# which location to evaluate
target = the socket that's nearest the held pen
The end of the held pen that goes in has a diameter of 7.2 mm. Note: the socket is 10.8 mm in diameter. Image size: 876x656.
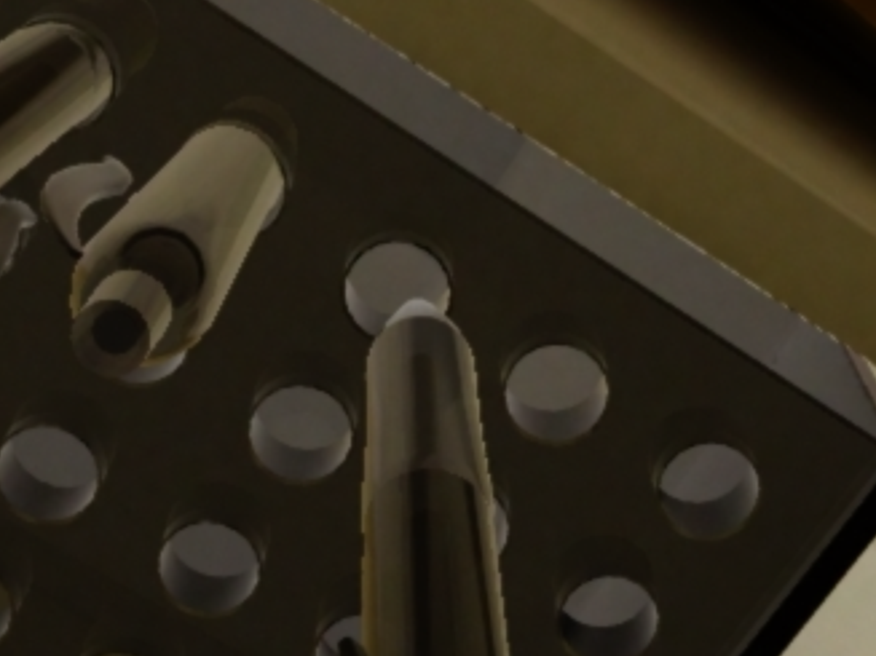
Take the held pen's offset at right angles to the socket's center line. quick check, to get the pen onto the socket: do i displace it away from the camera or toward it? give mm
toward the camera, 1.5 mm
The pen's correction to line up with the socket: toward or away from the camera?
Toward
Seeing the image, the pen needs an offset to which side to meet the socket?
The left
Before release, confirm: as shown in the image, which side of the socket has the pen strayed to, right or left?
Right
